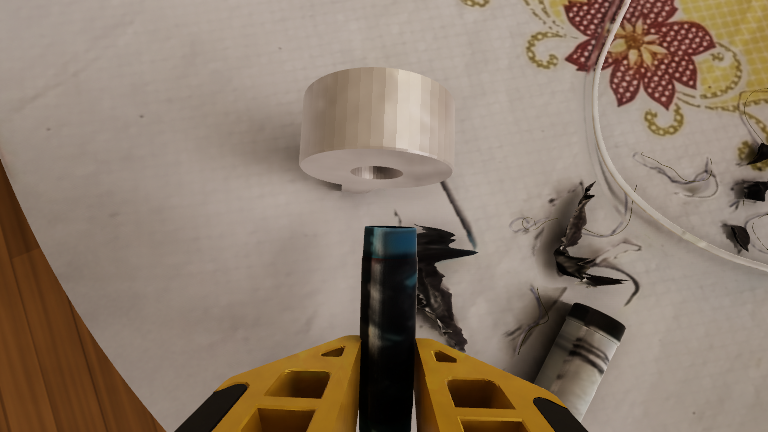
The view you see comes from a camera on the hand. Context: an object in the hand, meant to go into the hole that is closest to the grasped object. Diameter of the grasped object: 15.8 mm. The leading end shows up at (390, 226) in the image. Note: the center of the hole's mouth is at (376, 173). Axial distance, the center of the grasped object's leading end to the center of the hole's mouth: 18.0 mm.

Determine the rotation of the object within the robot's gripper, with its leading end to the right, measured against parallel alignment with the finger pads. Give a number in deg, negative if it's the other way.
0

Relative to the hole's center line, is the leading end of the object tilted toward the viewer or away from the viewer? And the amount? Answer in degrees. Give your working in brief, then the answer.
If it were straight, the object would be seen about 85° from end-on
It's seen about 93° from end-on
Its back end leans 93 - 85 = 8° away from the viewer, so its leading end points toward the viewer
So: toward, 8 deg

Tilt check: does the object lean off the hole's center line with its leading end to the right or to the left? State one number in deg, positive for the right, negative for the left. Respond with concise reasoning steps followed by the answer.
Leading end at (390, 226)
50 mm back along its center line: (385, 402)
If it were straight, that would be at (384, 414)
The difference has a component of 1.7 px to the right
At about 3.64 px/mm, that's 1.7 / 3.64 = 0.5 mm
Its back end leans asin(0.5 / 50) = 1° that way, so its leading end points to the left
So: -1

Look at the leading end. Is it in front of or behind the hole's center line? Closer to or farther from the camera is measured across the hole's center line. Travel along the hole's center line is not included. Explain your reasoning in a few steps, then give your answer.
Leading end at (390, 226), hole at (376, 173)
Gap along the axis ≈ 18.0 mm
Pushed straight in, it lands at (392, 164)
Its miss has a component of 9.0 px toward the viewer
Scale that way ≈ 0.86 px/mm
Offset = 9.0 / 0.86 = 10.5 mm
So: in front
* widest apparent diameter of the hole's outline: 53 px
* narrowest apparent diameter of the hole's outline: 13 px
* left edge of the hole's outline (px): (350, 172)
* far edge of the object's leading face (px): (390, 225)
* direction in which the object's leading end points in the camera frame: [0.03, -1.00, -0.01]
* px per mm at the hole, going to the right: 3.1
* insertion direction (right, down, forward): [0.04, -0.99, 0.11]
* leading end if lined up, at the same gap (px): (374, 228)
